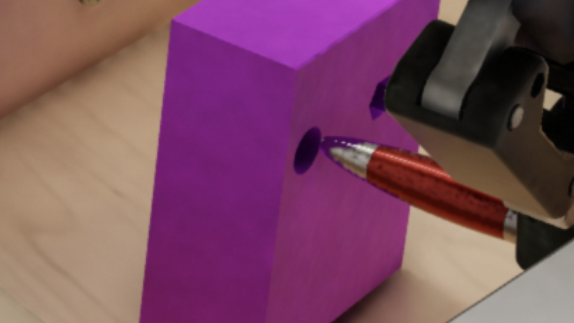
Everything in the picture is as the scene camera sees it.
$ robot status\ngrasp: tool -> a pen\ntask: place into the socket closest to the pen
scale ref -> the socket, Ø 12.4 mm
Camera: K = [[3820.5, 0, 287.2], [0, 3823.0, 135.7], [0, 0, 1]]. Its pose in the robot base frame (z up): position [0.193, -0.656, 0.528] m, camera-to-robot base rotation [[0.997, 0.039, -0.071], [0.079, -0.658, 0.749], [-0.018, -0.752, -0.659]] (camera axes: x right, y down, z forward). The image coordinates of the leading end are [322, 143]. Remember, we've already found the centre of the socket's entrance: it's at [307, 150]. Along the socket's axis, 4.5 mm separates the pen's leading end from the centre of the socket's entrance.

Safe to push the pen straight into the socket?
No. Shift the pen 3 mm toward the bottom of the picture and 3 mm away from the viewer. Then guide it straight in.
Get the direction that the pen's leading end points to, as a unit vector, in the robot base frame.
[-0.88, 0.47, -0.02]
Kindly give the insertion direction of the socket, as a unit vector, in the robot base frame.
[-0.88, 0.47, 0.00]
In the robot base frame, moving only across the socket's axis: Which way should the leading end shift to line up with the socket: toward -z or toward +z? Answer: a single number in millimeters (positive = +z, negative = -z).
-5
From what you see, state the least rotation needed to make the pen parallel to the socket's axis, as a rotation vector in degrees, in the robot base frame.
[0, 1, 0]
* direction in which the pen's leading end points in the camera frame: [-0.84, -0.33, 0.43]
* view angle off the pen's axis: 65 degrees
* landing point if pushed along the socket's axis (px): [306, 136]
